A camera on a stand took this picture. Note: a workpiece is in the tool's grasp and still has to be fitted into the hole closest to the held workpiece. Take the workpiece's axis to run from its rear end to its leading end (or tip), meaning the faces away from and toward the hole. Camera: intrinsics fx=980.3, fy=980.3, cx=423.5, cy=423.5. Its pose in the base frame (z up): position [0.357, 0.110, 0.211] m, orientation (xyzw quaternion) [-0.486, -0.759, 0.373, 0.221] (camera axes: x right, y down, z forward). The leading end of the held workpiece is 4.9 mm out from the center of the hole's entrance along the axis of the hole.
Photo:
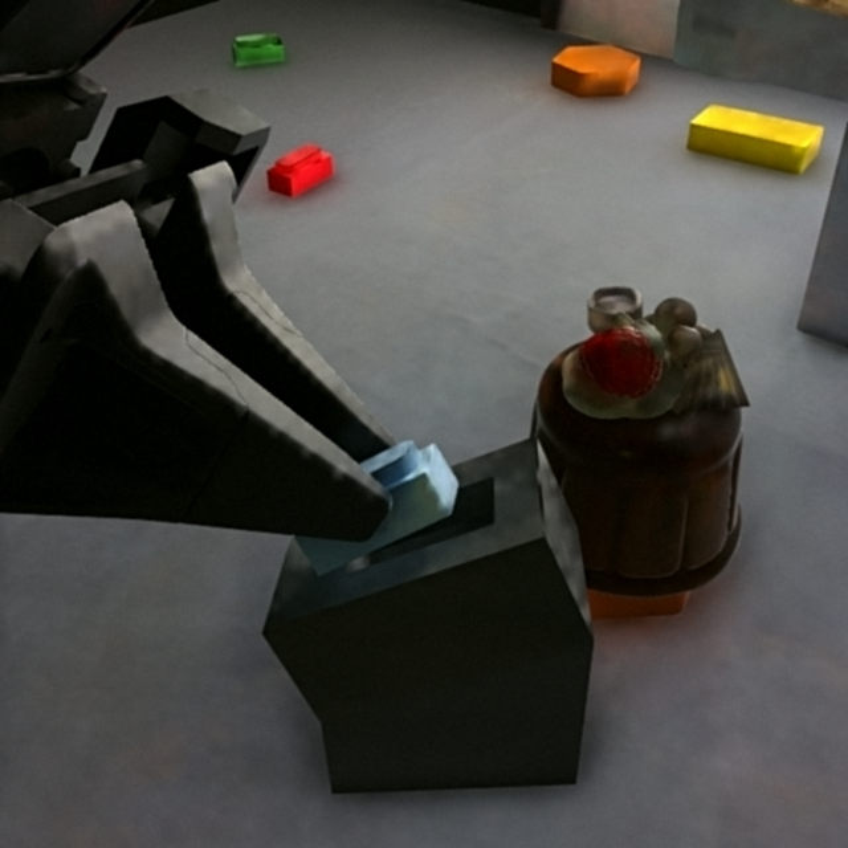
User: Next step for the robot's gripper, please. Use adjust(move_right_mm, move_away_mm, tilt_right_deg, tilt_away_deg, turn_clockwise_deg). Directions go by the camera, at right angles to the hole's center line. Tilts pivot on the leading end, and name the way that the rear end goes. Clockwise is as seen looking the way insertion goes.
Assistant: adjust(6.2, 4.0, 3, -11, 0)
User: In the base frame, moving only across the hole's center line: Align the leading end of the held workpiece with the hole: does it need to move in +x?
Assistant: No
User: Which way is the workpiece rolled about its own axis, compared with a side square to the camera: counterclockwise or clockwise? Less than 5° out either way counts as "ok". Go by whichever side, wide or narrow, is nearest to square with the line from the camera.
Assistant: Clockwise
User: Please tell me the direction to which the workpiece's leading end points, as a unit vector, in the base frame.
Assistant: [0.10, 0.57, -0.81]
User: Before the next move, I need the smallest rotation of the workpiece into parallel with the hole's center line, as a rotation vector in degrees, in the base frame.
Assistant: [-10, 5, 2]
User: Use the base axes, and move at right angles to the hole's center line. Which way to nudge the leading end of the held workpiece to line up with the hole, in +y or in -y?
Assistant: +y
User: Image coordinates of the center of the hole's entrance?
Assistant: (420, 524)
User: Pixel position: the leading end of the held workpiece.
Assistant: (389, 528)
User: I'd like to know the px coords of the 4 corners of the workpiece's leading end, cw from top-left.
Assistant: (334, 541), (459, 481), (451, 514), (317, 577)
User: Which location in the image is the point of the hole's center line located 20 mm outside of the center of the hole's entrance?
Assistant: (380, 449)
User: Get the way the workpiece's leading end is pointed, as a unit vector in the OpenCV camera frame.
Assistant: [0.50, 0.83, 0.24]
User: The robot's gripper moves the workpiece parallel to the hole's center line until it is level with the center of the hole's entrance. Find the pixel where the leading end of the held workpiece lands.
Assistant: (399, 546)
